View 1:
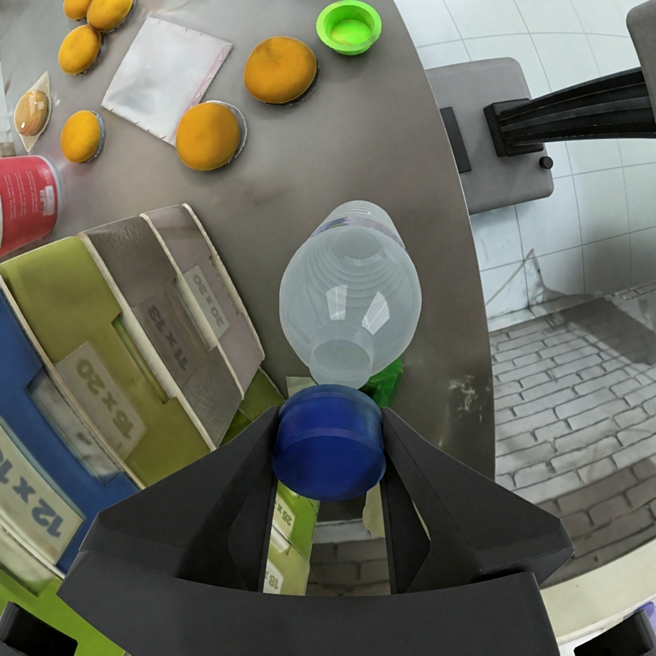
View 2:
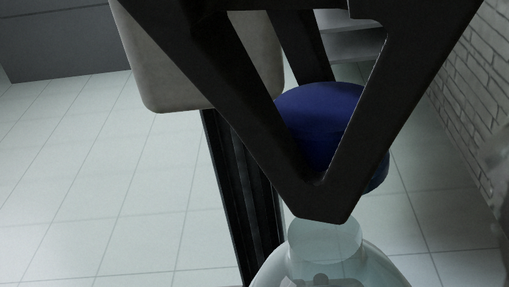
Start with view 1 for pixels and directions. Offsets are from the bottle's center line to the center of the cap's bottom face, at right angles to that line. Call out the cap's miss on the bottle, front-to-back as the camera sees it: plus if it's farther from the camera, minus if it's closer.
+2.6 mm

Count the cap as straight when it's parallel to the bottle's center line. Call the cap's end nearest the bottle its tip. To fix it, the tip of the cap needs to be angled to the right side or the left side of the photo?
It needs to be angled to the right side.
